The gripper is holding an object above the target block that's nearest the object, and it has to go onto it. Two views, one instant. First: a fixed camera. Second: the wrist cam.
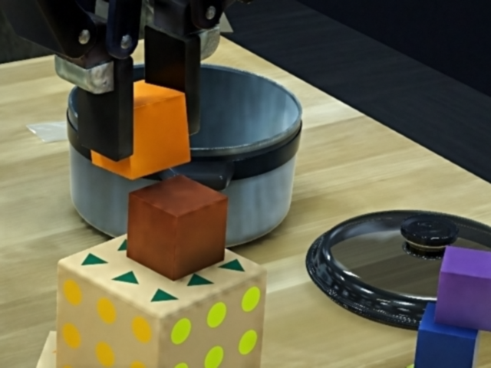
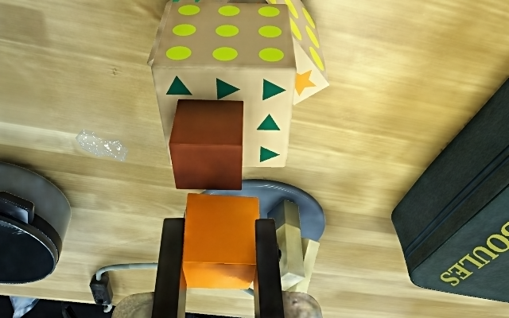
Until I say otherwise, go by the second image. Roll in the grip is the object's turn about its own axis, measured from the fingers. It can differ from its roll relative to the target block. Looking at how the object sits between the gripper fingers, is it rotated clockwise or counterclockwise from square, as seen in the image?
Clockwise
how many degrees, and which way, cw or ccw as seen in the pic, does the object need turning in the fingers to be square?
7° ccw
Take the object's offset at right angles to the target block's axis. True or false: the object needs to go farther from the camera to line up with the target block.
False
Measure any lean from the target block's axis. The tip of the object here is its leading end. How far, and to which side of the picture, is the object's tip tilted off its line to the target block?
3° to the left
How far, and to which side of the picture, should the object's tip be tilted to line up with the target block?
3° to the right
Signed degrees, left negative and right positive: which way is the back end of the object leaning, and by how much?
+3°
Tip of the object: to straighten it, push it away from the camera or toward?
Away
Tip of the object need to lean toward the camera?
No
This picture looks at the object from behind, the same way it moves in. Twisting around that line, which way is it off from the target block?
Clockwise.
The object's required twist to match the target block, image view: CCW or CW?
CCW
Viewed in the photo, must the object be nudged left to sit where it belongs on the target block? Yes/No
Yes
